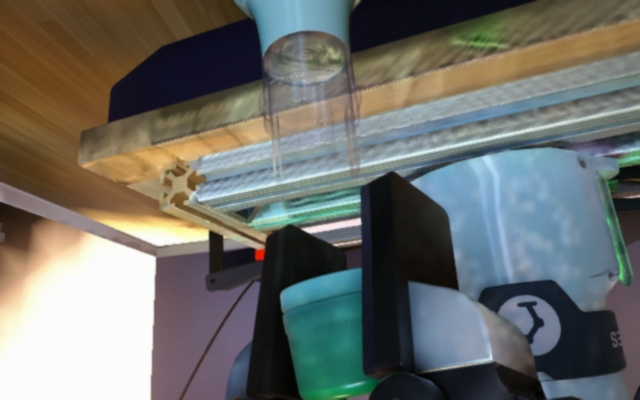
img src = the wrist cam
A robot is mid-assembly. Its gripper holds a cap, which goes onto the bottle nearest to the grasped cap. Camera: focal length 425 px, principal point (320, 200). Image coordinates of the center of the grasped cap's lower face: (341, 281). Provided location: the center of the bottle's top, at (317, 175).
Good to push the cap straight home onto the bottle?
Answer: No. Tilt the cap's rear end 6° left, pivoting on its leading end. Move the cap 3 mm left and 2 mm to the far side. Then guide it straight on.

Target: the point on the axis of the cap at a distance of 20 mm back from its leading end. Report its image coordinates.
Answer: (363, 385)

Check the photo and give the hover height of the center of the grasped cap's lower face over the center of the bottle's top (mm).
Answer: 25 mm

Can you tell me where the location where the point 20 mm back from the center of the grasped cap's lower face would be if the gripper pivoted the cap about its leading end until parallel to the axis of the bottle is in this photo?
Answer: (351, 386)

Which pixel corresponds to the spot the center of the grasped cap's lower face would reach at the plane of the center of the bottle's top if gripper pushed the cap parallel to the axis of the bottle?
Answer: (329, 170)
